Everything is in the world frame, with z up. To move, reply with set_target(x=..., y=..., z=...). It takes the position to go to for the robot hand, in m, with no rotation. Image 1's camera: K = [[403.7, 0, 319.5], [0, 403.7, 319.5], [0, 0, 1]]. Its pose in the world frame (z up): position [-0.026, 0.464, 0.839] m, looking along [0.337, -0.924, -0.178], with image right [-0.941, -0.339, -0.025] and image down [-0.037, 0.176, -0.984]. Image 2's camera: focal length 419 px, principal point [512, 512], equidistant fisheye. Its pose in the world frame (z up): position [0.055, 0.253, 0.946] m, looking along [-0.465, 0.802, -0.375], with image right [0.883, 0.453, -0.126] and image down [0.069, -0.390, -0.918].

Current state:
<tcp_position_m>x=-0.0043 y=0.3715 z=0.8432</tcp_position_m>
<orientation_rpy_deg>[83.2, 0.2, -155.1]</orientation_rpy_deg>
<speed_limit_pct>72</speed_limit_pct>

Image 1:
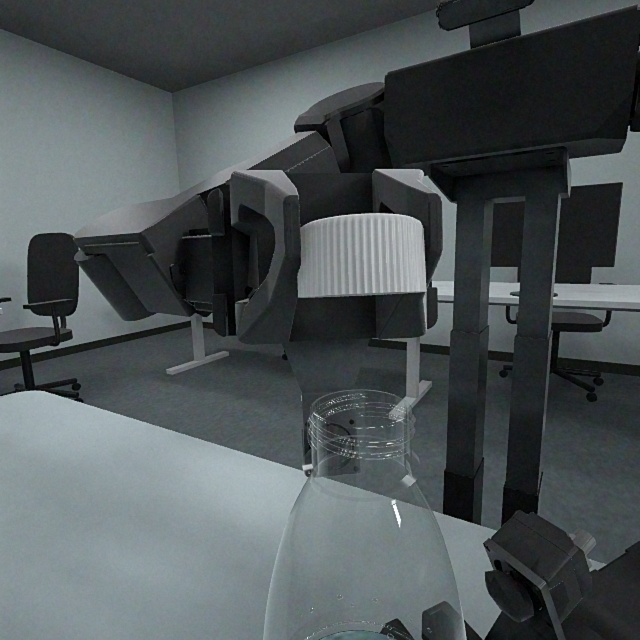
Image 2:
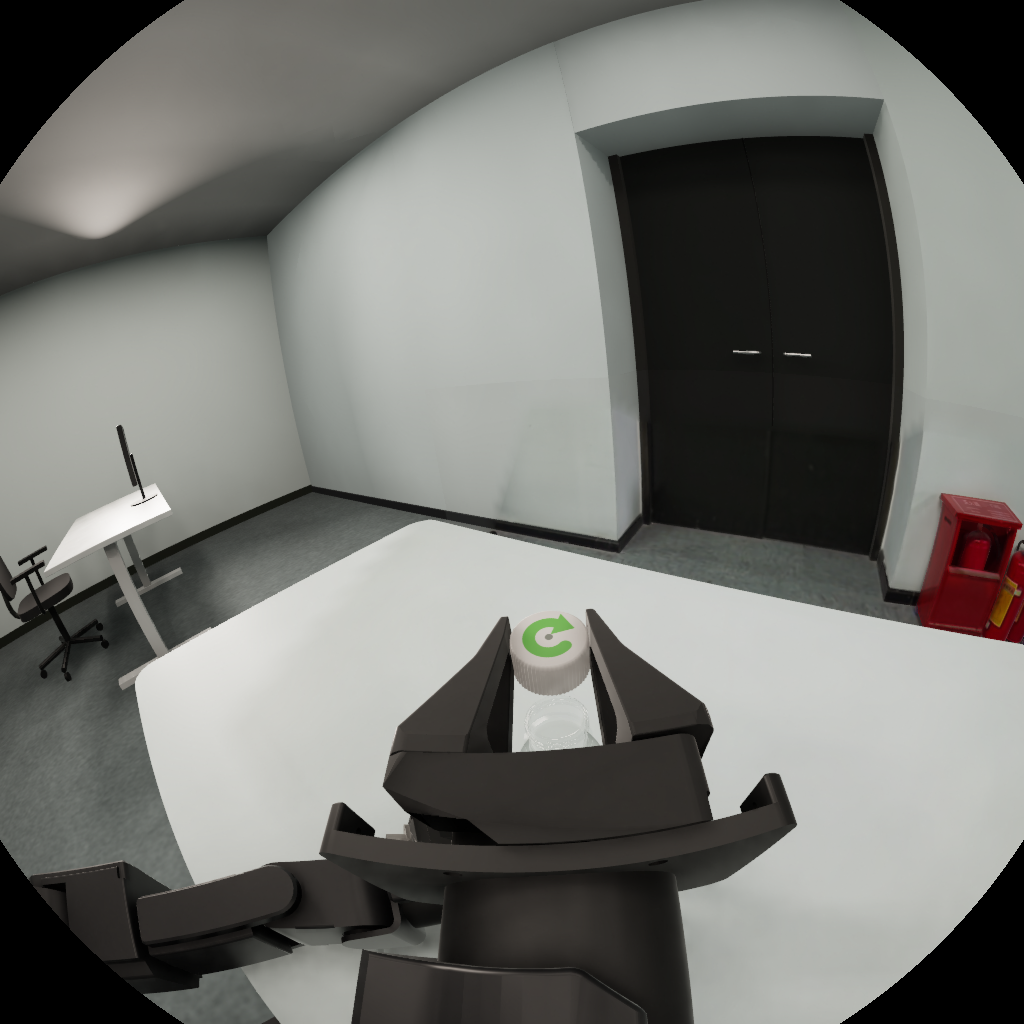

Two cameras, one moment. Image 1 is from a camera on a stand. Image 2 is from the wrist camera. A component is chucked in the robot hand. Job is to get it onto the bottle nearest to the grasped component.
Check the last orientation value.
[83.2, 0.2, -155.1]
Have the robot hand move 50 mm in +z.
set_target(x=-0.0043, y=0.3715, z=0.8932)
